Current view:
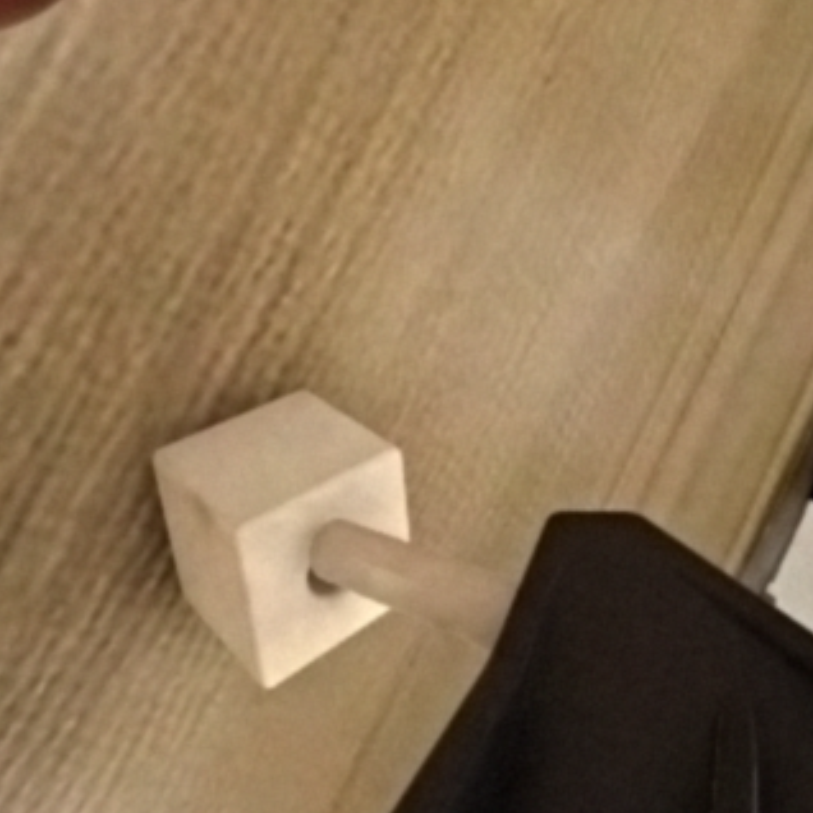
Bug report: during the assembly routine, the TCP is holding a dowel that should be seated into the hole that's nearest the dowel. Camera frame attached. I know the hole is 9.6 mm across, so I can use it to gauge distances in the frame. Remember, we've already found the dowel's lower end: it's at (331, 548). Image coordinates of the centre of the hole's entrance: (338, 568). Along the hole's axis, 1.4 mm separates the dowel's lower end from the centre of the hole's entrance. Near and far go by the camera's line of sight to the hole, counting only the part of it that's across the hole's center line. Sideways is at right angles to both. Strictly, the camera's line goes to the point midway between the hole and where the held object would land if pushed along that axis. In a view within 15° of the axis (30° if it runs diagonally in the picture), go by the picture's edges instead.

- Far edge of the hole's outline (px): (355, 582)
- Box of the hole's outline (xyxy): [309, 537, 365, 599]
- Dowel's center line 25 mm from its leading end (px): (463, 599)
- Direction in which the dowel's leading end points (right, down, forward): [-0.79, -0.10, 0.60]
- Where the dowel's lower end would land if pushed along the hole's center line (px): (326, 543)
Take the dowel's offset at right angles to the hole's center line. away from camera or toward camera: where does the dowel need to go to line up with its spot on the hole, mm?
away from camera, 5.6 mm
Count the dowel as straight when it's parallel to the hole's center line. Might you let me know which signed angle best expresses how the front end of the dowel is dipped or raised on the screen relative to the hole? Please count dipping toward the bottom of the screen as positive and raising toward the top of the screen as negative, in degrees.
+13°
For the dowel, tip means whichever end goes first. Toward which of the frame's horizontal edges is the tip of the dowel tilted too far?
Toward the bottom edge
